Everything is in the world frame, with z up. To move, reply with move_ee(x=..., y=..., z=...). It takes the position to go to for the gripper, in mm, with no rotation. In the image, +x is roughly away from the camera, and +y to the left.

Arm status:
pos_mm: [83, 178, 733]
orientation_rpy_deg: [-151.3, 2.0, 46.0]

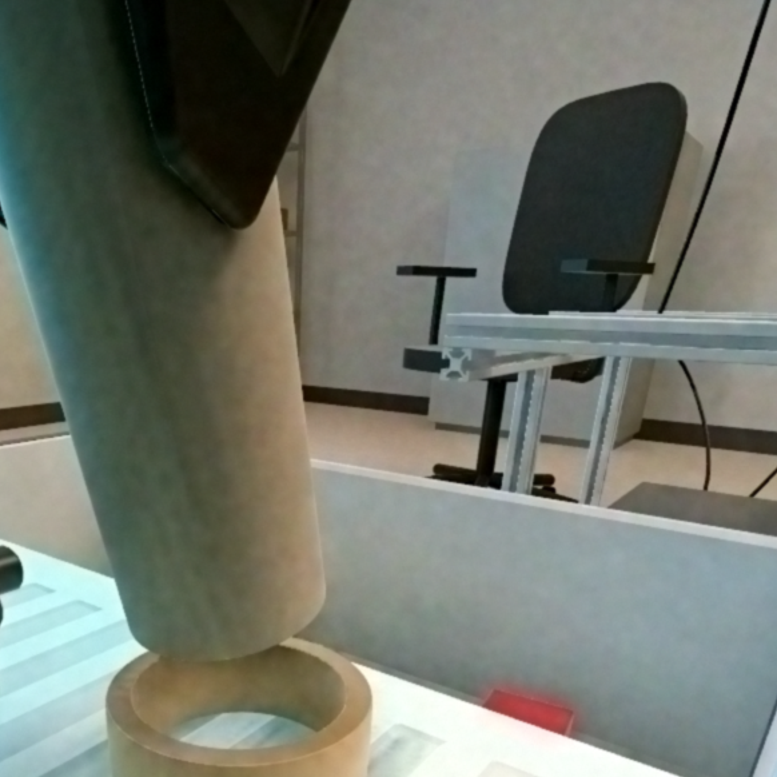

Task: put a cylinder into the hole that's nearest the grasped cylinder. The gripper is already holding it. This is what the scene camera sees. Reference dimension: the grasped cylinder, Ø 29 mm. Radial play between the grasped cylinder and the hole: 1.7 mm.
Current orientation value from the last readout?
[-151.3, 2.0, 46.0]
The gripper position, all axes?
[83, 178, 733]
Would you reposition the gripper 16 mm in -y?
move_ee(x=83, y=162, z=733)
